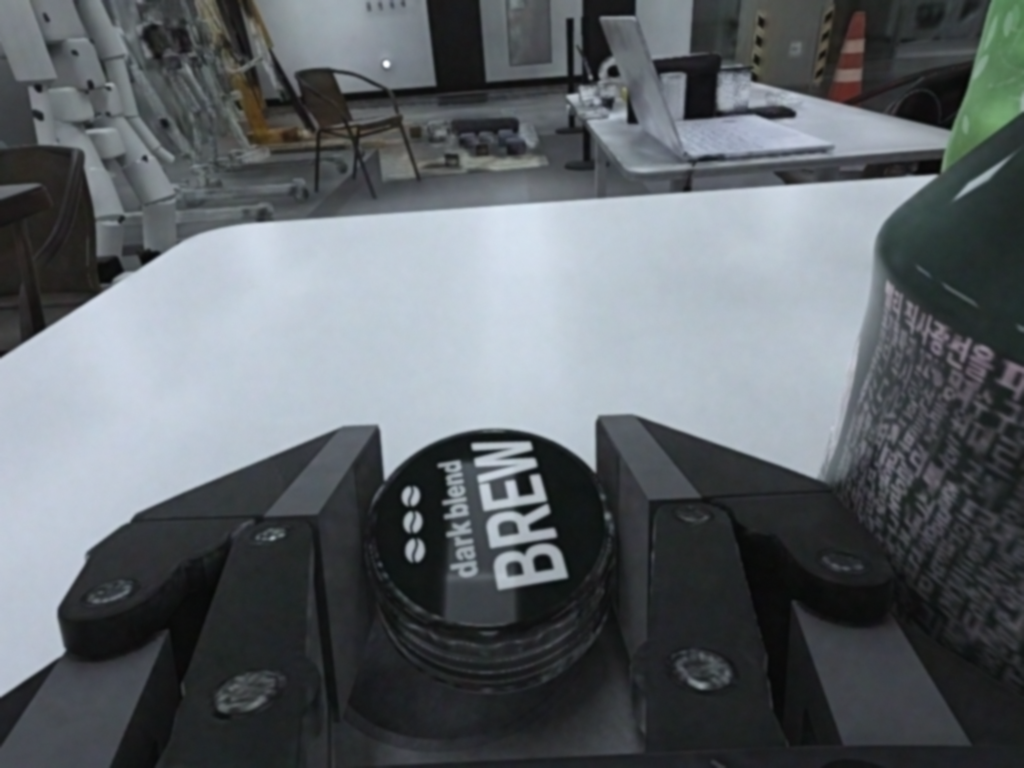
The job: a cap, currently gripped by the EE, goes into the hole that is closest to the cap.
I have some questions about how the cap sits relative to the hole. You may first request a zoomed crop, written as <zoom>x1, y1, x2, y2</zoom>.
<zoom>200, 208, 760, 768</zoom>
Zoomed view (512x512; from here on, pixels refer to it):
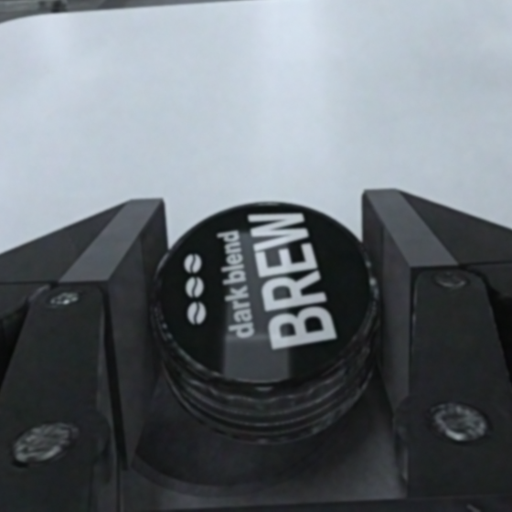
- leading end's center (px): (269, 338)
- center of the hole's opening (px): (233, 369)
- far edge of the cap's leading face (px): (255, 256)
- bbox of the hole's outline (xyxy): [115, 288, 351, 485]
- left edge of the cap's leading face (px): (164, 356)
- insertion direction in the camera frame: [0.07, 0.87, 0.49]
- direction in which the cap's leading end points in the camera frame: [0.03, 0.74, 0.67]
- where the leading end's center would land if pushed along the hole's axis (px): (273, 369)
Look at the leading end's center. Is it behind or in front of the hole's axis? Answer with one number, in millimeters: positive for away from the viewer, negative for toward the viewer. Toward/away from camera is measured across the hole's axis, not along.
-1.6
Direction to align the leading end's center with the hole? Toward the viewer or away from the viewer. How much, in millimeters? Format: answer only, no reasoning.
away, 1.6 mm
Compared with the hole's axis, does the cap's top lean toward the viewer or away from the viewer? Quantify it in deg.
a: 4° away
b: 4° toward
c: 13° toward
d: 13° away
c
